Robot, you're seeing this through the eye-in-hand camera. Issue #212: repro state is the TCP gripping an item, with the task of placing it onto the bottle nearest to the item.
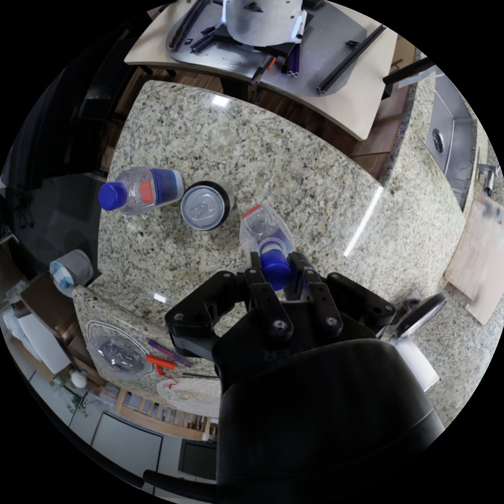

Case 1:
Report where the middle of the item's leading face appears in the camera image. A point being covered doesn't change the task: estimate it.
[271, 265]

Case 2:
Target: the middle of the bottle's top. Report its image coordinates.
[274, 259]

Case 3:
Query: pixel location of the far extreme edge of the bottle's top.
[277, 270]

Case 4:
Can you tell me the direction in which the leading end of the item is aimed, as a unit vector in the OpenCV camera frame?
[-0.06, -0.41, 0.91]

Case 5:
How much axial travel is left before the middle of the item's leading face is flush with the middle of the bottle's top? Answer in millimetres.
5.9 mm

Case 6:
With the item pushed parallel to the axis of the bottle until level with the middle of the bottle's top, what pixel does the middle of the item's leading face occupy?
[270, 262]

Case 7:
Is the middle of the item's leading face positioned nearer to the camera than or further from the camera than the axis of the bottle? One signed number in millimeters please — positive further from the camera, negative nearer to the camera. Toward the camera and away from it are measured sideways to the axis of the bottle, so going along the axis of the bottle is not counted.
1.9

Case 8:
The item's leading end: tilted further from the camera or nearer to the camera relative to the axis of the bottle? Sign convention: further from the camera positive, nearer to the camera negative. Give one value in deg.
-2

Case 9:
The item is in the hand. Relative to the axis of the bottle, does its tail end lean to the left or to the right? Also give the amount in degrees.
1° right
